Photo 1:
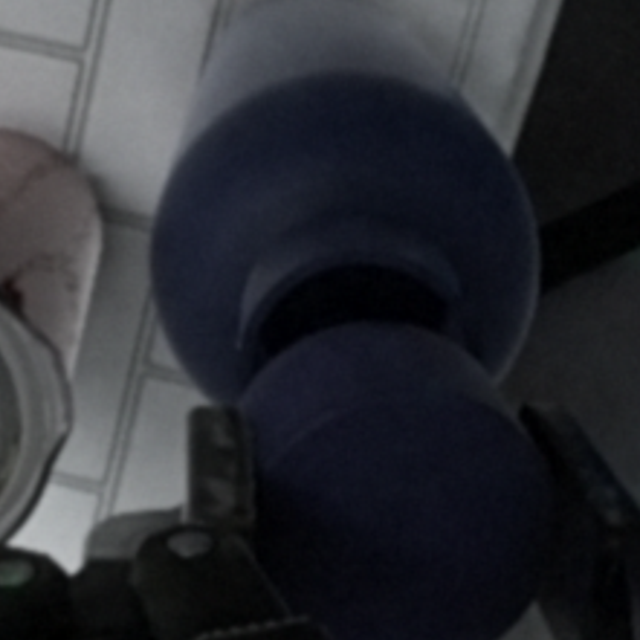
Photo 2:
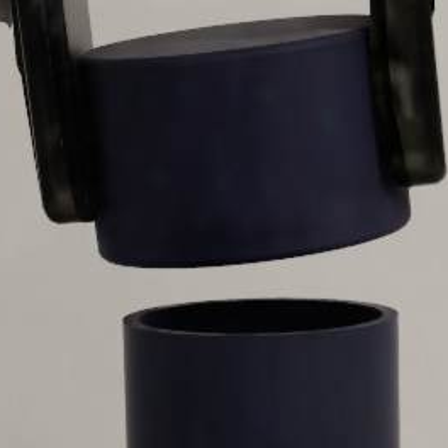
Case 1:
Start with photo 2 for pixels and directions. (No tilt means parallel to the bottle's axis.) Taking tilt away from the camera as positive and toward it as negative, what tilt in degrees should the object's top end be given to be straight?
+2°
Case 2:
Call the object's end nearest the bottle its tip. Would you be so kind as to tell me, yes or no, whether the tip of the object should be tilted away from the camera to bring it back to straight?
No
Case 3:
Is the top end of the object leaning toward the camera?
Yes
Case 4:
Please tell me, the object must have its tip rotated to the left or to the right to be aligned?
To the left.
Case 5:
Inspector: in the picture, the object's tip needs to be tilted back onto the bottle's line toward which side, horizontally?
Left
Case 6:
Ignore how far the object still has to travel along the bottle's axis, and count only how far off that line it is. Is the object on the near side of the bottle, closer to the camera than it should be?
No
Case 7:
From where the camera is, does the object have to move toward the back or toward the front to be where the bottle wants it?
front
